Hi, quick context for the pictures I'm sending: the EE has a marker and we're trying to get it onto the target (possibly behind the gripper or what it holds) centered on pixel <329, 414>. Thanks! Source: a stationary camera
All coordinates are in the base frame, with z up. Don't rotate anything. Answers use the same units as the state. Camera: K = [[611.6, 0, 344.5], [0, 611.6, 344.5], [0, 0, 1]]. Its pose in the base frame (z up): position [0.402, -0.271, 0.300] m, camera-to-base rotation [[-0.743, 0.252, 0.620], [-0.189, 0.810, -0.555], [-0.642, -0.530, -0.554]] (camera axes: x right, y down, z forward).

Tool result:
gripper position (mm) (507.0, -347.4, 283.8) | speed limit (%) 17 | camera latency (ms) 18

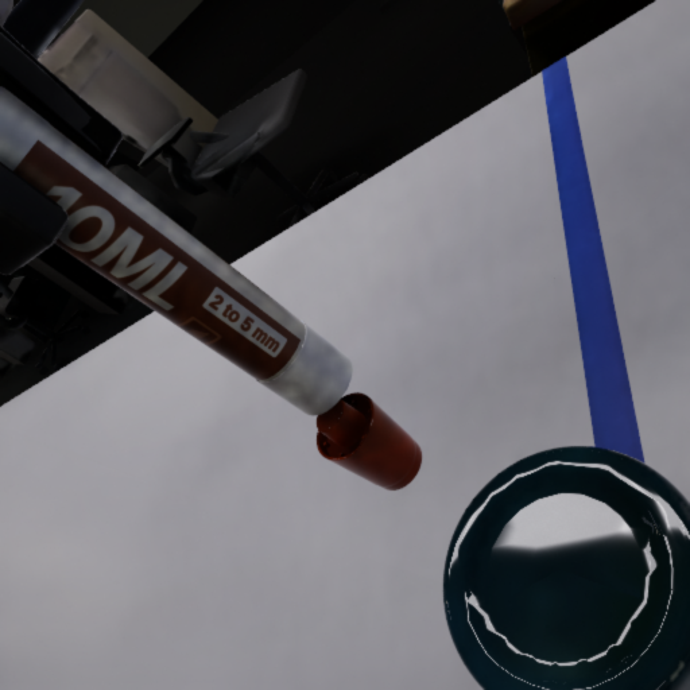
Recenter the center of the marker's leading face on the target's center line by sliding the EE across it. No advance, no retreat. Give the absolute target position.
(503.8, -338.4, 283.8)
